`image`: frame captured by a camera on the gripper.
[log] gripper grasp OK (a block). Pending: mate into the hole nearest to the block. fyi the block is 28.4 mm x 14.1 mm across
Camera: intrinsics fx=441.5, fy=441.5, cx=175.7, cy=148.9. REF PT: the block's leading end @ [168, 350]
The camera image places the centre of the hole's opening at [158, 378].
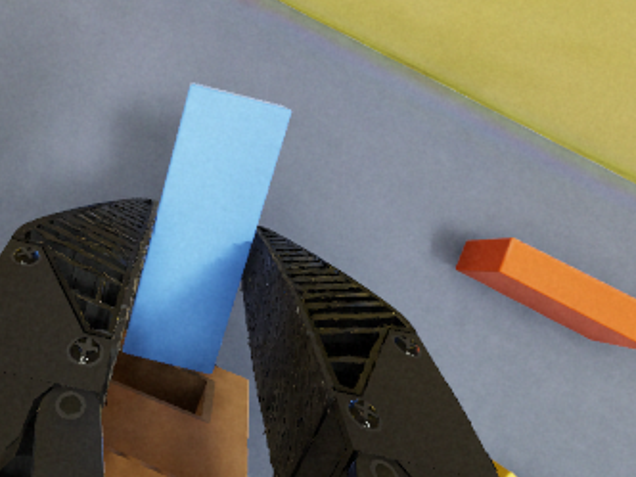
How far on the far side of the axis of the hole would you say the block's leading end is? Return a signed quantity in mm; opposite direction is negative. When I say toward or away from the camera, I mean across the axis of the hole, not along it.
7.4
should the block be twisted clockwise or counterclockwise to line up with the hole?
clockwise
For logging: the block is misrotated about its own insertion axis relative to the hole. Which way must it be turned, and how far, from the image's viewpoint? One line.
clockwise 8 degrees
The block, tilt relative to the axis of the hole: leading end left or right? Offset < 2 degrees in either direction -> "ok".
right
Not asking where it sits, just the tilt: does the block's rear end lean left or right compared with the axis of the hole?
left
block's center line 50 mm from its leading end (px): [208, 204]
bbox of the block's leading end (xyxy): [121, 326, 212, 376]
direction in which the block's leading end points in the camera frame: [-0.24, 0.95, 0.19]
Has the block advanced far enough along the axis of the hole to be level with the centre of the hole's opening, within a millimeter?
no
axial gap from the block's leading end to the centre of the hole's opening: 5.1 mm
